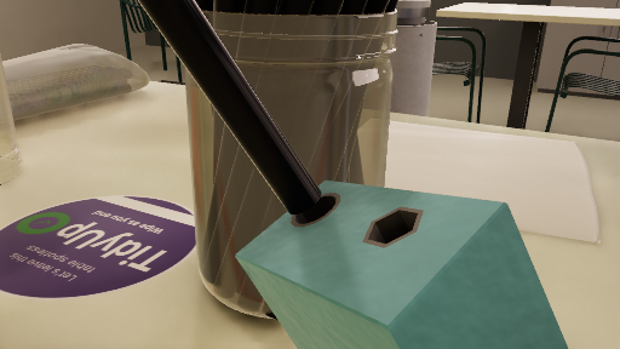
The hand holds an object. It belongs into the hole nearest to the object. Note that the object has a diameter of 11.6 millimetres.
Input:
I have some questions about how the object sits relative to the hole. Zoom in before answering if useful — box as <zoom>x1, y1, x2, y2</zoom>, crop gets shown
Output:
<zoom>180, 30, 370, 220</zoom>
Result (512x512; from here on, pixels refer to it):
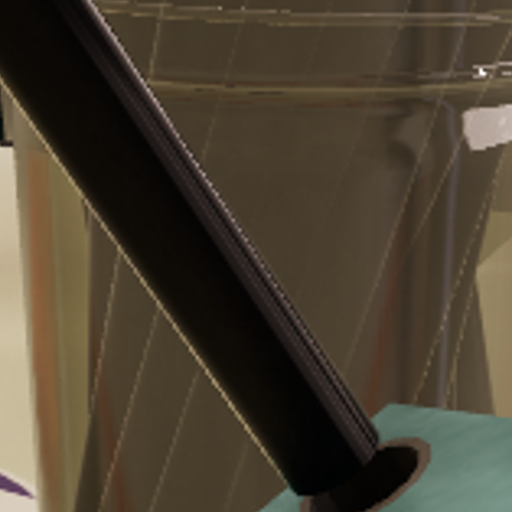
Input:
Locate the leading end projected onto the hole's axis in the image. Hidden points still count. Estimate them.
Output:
(350, 458)
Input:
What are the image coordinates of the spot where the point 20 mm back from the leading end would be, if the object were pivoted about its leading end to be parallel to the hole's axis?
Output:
(244, 308)
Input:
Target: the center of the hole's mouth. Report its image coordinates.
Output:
(363, 482)
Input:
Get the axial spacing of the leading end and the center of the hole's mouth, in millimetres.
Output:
3.2
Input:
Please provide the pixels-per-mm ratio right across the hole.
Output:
9.2
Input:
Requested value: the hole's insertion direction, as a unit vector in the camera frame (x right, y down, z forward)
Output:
[0.47, 0.82, 0.34]
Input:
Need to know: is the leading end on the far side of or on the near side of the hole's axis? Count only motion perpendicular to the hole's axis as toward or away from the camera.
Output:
far side
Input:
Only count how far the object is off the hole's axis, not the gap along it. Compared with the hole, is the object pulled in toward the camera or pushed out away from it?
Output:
Pushed out
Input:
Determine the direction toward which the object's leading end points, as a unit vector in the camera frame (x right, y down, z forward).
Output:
[0.51, 0.77, 0.39]
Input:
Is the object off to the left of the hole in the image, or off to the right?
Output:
It's off to the left.
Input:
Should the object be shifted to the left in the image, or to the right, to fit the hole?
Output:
It should be shifted to the right.
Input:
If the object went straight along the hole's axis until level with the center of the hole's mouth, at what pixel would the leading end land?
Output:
(348, 484)
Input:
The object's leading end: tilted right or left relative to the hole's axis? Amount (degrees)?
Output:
4° right
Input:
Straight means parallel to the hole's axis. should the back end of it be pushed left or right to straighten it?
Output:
right
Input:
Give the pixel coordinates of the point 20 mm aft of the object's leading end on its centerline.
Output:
(235, 316)
